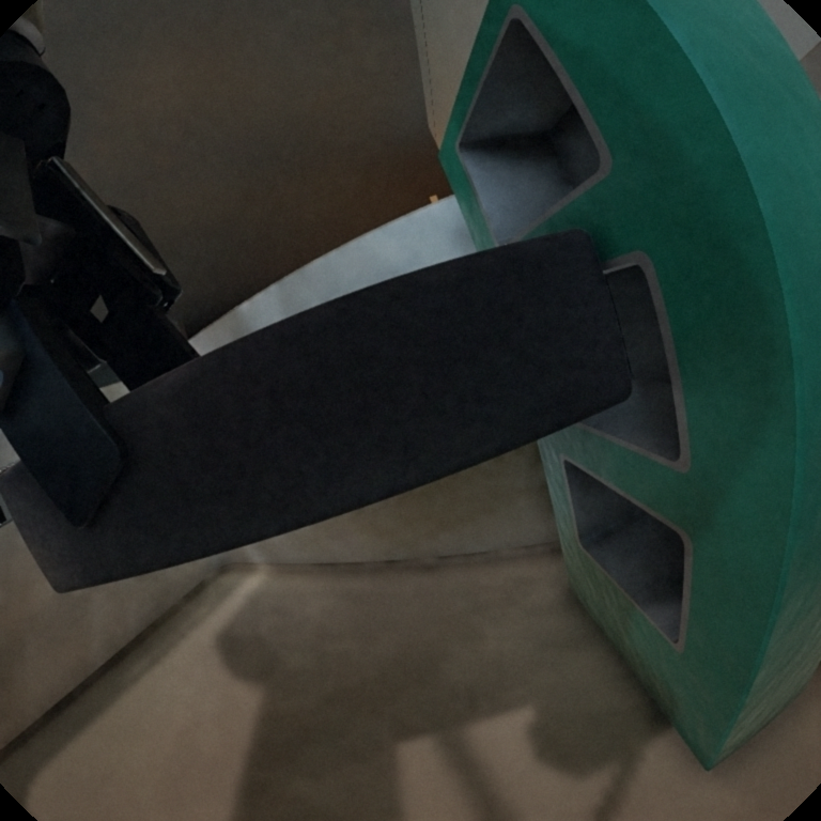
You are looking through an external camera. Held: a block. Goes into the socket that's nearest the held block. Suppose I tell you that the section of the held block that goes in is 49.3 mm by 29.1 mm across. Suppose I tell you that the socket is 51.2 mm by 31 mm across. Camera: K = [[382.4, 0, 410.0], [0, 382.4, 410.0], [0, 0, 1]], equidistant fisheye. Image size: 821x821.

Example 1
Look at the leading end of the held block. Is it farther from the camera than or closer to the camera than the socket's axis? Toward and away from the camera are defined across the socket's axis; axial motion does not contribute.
farther

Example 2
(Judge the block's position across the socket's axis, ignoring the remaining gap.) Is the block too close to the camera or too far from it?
Too far

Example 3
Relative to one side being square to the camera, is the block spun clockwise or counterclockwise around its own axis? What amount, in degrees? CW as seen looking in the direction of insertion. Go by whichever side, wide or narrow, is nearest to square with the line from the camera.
6° clockwise

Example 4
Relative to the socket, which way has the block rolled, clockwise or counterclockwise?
clockwise

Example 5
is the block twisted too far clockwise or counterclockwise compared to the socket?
clockwise

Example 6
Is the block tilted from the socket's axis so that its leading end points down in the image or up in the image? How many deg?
1° up

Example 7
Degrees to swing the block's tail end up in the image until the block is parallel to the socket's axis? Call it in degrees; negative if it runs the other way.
+1
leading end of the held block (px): (554, 316)
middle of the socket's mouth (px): (583, 359)
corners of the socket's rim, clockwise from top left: (517, 298), (641, 259), (681, 465), (550, 410)
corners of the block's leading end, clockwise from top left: (497, 269), (594, 223), (640, 397), (529, 368)
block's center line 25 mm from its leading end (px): (444, 354)
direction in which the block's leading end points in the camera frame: [0.94, -0.35, 0.02]

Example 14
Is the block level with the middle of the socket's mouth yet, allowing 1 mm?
yes
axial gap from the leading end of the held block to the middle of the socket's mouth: 0.6 mm
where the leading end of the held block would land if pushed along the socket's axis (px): (556, 315)
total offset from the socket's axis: 11.5 mm
